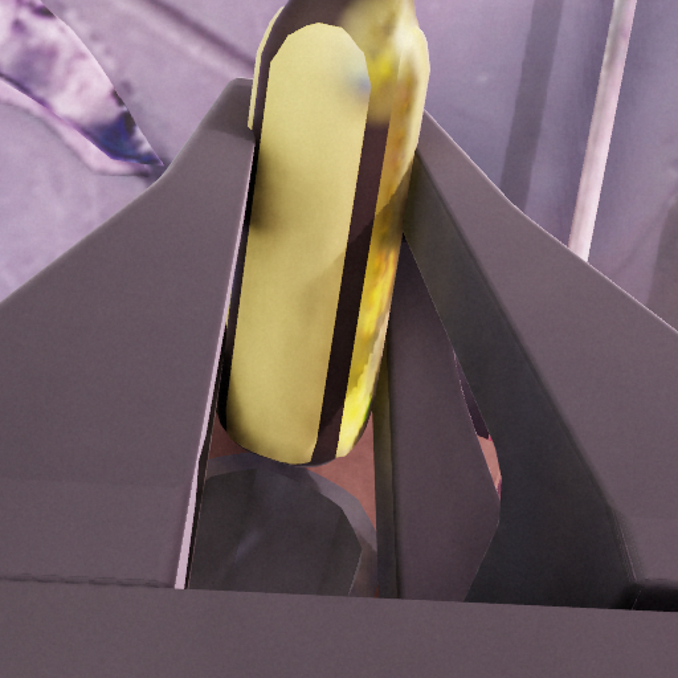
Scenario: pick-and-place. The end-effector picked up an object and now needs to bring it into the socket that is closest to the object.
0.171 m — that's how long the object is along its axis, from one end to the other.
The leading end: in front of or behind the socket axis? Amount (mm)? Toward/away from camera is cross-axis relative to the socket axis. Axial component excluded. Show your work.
Leading end at (289, 438), socket at (265, 546)
Gap along the axis ≈ 11.1 mm
Pushed straight in, it lands at (270, 509)
Its miss has a component of 37.0 px away from the viewer
Scale that way ≈ 7.04 px/mm
Offset = 37.0 / 7.04 = 5.3 mm
So: 5.3 mm behind

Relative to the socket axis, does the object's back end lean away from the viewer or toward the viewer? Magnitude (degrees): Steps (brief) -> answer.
If it were straight, the object would be seen about 47° from end-on
It's seen about 55° from end-on
Its back end leans 55 - 47 = 8° away from the viewer, so its leading end points toward the viewer
So: 8° away

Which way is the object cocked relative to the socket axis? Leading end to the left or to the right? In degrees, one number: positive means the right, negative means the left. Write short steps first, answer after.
Leading end at (289, 438)
30 mm back along its center line: (325, 195)
If it were straight, that would be at (346, 217)
The difference has a component of 26.2 px to the left
At about 9.49 px/mm, that's 26.2 / 9.49 = 2.8 mm
Its back end leans asin(2.8 / 30) = 5° that way, so its leading end points to the right
So: 5

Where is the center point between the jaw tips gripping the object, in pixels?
(317, 126)
